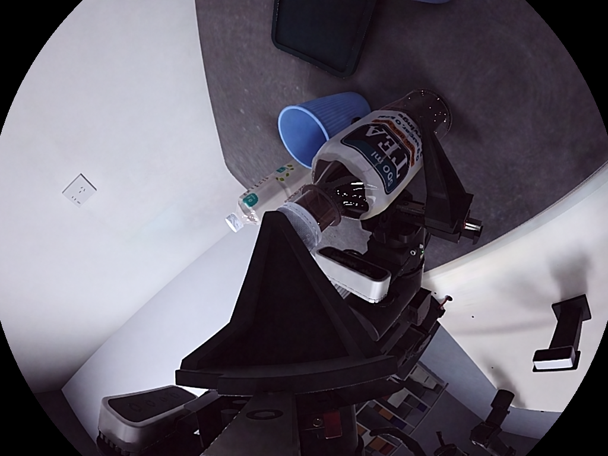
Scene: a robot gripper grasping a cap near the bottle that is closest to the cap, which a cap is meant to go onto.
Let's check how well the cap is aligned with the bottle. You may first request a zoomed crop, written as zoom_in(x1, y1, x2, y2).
zoom_in(250, 170, 350, 270)
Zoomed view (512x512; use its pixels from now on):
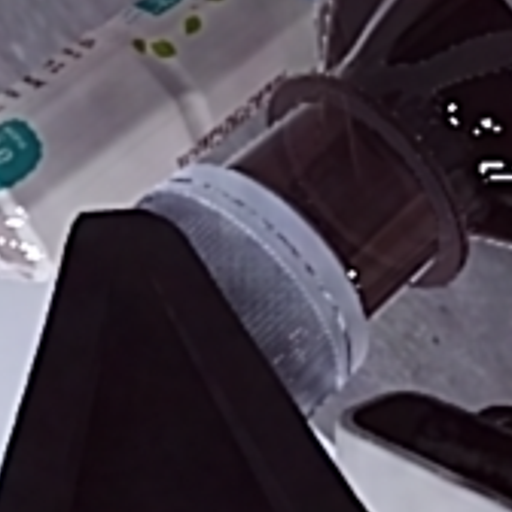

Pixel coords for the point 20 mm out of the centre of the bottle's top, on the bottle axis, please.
(153, 368)

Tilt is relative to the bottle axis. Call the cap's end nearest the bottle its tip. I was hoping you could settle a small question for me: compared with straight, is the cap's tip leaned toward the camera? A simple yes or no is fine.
No

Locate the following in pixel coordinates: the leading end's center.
(265, 272)

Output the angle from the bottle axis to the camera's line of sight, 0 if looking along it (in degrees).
67 deg

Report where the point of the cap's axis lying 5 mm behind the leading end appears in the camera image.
(235, 299)

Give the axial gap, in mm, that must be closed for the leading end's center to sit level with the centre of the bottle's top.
3 mm

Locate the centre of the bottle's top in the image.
(282, 255)

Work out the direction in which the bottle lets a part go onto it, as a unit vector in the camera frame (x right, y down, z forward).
[0.69, -0.62, 0.36]

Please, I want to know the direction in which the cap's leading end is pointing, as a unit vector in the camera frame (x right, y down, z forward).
[0.66, -0.62, 0.43]

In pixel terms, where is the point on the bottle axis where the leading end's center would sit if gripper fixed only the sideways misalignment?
(264, 271)

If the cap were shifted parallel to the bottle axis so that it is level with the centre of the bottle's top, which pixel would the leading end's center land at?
(282, 256)

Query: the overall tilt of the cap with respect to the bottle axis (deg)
4 deg
